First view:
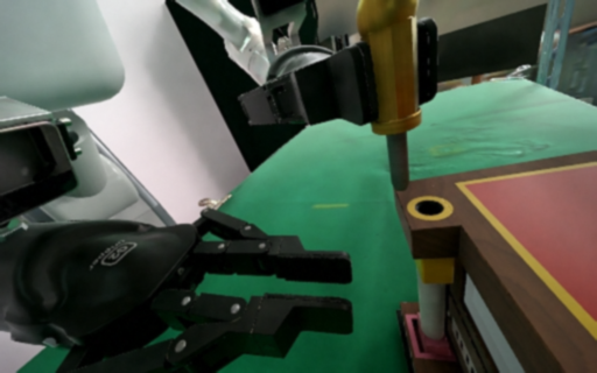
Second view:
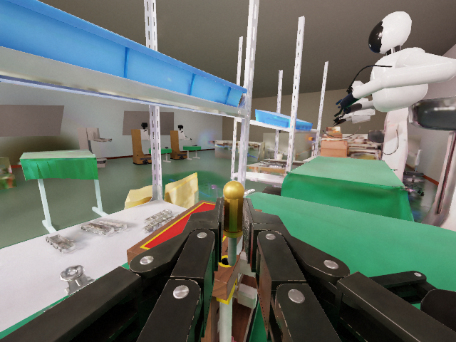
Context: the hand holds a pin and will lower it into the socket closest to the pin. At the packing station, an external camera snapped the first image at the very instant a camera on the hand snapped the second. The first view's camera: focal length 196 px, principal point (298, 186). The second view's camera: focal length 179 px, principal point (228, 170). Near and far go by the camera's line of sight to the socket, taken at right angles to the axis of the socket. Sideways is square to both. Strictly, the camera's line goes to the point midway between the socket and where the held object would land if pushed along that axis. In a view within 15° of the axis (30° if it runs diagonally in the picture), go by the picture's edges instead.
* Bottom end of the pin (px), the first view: (400, 188)
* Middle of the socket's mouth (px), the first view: (428, 207)
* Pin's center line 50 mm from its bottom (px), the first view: (386, 26)
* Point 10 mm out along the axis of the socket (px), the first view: (428, 182)
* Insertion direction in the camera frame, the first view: [0.32, 0.83, 0.45]
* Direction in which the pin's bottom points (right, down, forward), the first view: [0.32, 0.82, 0.47]
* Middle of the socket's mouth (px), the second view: (226, 261)
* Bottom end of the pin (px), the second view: (231, 264)
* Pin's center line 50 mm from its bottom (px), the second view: (233, 195)
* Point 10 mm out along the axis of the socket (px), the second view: (226, 249)
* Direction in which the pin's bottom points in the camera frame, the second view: [-0.02, 0.98, 0.17]
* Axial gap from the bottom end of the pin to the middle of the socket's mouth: 4.6 mm
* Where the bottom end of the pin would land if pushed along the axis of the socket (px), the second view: (231, 270)
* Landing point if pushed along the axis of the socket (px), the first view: (401, 198)
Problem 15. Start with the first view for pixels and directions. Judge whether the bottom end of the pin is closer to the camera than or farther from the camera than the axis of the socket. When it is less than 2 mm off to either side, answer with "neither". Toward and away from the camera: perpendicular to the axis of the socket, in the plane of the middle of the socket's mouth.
Farther
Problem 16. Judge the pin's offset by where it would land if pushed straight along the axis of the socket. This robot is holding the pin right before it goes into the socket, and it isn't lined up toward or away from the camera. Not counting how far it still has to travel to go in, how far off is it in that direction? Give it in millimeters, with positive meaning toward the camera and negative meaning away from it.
-5.5 mm
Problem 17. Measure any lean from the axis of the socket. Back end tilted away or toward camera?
toward
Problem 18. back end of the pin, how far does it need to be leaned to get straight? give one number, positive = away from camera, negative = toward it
+2°
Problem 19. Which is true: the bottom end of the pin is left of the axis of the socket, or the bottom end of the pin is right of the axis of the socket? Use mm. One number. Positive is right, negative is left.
-8.2
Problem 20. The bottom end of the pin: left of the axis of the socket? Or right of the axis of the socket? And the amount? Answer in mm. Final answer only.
Left, 8.2 mm
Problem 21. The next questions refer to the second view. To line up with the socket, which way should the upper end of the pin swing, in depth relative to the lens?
Toward the lens
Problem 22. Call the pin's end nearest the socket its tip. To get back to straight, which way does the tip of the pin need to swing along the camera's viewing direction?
Away from the camera
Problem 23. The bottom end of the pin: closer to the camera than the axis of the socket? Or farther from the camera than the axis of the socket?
Closer
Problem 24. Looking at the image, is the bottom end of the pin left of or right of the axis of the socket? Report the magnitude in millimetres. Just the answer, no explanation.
Right, 4.0 mm
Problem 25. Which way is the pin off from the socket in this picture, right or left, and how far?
Right, 4.0 mm
